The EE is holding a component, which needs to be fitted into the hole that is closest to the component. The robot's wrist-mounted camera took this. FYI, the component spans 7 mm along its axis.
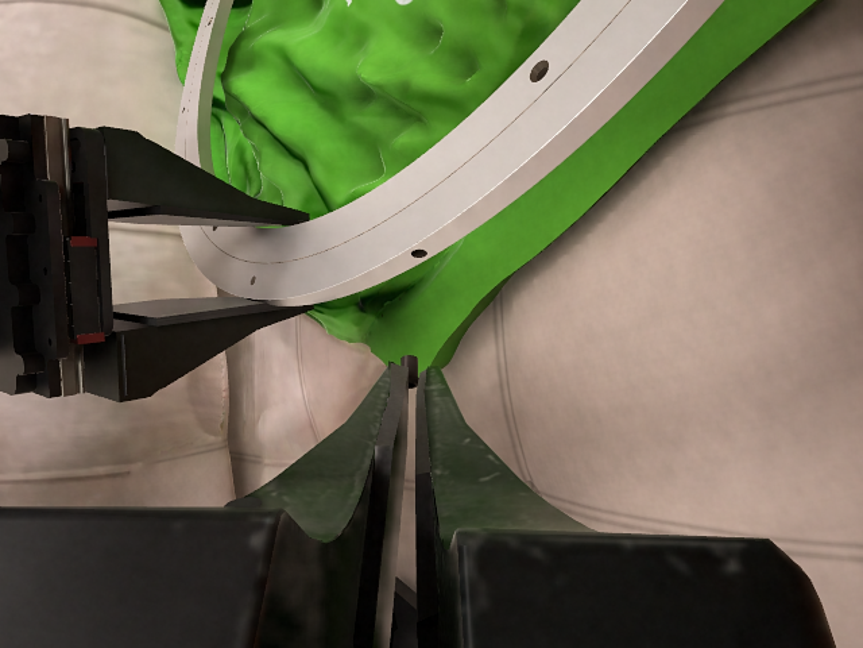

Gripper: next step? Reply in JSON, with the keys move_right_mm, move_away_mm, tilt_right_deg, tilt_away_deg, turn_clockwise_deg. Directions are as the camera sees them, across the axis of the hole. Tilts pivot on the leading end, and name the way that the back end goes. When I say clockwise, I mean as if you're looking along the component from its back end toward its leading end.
{"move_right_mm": 3.2, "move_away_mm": 4.5, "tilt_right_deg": 0, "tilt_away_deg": 4, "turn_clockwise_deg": 0}
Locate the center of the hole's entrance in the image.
[419, 253]
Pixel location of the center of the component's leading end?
[409, 358]
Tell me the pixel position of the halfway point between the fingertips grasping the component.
[411, 361]
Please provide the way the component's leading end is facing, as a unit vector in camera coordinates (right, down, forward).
[-0.03, -0.87, 0.49]
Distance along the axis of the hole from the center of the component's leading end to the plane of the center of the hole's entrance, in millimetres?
32.8 mm
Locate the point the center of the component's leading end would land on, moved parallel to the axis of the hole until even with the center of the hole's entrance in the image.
[406, 244]
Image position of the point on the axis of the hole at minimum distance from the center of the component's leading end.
[422, 365]
